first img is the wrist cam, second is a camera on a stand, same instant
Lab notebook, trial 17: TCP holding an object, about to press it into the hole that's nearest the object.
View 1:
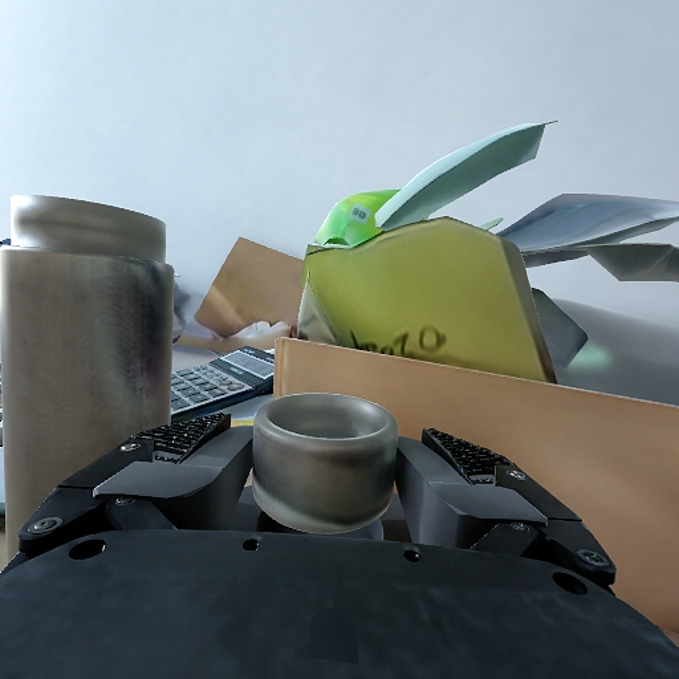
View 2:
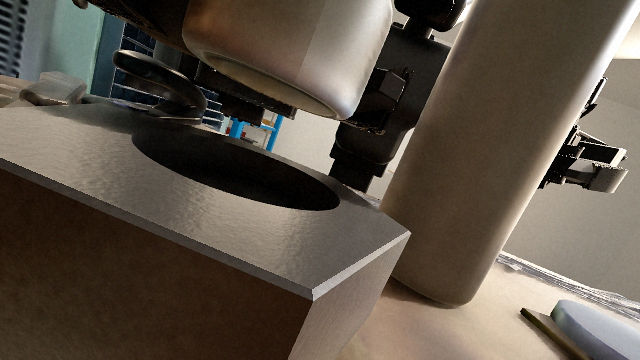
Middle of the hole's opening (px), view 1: [320, 523]
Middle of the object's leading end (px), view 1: [322, 490]
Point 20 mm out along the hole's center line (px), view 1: [323, 485]
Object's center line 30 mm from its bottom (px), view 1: [326, 426]
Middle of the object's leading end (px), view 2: [273, 91]
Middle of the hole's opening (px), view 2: [252, 165]
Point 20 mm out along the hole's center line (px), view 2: [272, 107]
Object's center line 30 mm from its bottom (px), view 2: [302, 8]
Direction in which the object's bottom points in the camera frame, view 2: [-0.37, 0.92, 0.15]
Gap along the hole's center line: 26.3 mm
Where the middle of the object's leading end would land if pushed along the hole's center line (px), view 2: [250, 156]
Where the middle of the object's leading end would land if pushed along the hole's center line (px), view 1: [318, 544]
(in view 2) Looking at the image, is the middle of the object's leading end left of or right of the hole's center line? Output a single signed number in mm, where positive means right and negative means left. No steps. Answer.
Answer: -1.5
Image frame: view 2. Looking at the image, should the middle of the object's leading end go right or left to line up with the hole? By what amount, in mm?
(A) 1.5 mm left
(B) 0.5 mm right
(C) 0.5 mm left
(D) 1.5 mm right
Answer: D
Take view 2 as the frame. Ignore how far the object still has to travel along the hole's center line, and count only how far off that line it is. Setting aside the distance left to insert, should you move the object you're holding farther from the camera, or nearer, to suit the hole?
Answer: Nearer
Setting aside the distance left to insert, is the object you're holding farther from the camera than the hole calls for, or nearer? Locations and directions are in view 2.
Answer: Farther
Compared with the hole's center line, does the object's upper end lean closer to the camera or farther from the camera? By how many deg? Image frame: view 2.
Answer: Farther, 1 deg
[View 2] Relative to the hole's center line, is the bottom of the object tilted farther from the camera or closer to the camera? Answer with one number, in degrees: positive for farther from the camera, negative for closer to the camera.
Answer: -1
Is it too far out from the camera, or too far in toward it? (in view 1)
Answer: Too far in toward the camera, 14.8 mm.
